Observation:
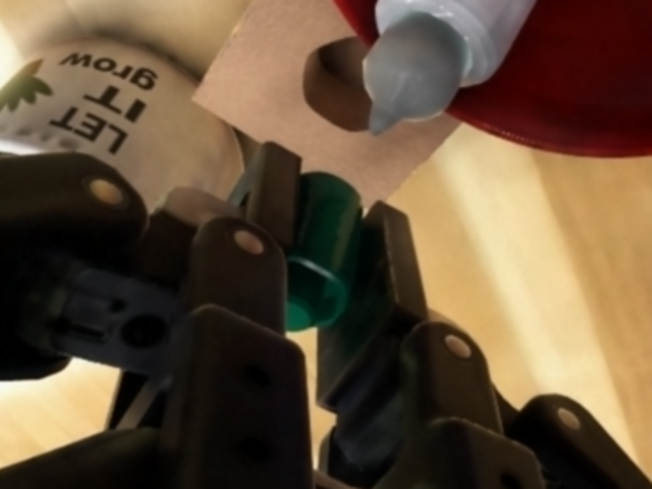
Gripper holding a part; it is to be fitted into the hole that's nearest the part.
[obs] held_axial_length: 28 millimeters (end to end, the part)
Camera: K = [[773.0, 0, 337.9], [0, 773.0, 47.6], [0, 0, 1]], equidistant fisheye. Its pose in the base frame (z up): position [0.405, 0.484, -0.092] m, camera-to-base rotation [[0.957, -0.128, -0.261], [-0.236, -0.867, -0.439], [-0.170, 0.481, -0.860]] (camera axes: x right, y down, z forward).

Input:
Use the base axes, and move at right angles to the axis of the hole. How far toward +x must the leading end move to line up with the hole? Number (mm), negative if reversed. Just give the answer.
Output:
+3.3
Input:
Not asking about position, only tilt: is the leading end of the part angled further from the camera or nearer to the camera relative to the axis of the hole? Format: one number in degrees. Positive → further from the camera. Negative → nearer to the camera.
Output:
-1
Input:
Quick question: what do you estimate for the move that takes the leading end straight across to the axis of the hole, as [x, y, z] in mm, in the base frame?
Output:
[3.3, 7.0, 0.0]
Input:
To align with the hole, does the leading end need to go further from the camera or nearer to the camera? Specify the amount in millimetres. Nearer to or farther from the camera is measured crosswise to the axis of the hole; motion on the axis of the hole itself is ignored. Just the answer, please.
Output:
7.7 mm nearer
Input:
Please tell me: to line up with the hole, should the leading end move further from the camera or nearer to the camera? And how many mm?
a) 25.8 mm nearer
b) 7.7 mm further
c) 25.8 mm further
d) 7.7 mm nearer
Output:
d
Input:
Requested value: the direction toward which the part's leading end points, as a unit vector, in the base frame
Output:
[0.02, 0.01, -1.00]
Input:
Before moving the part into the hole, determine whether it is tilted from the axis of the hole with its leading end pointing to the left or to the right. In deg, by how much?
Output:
1° right
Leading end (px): (322, 203)
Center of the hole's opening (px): (355, 85)
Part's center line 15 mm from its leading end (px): (304, 261)
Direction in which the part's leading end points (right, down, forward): [0.18, -0.49, 0.85]
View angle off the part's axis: 43°
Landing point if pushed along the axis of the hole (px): (347, 115)
